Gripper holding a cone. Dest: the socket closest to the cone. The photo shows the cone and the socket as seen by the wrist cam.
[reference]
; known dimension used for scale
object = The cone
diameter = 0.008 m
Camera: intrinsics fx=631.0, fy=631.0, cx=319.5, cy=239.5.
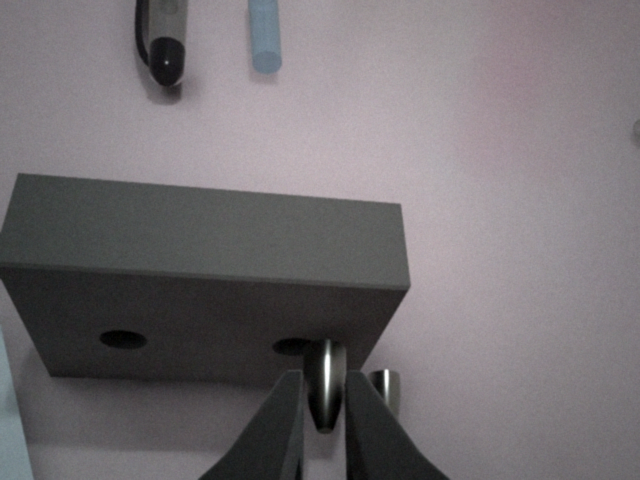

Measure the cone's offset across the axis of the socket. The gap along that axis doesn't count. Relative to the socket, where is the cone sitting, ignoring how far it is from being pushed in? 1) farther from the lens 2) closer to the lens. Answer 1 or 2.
2

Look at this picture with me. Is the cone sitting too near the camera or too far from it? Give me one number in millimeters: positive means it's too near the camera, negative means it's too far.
+3.7 mm

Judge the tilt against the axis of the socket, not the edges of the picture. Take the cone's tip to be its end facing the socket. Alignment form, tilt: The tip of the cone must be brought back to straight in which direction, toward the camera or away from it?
The tip must be brought back 5° toward the camera.

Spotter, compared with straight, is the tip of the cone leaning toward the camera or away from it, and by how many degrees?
Away from the camera, 5°

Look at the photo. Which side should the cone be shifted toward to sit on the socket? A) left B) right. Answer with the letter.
A

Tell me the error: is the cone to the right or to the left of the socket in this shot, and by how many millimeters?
To the right, 5.7 millimeters
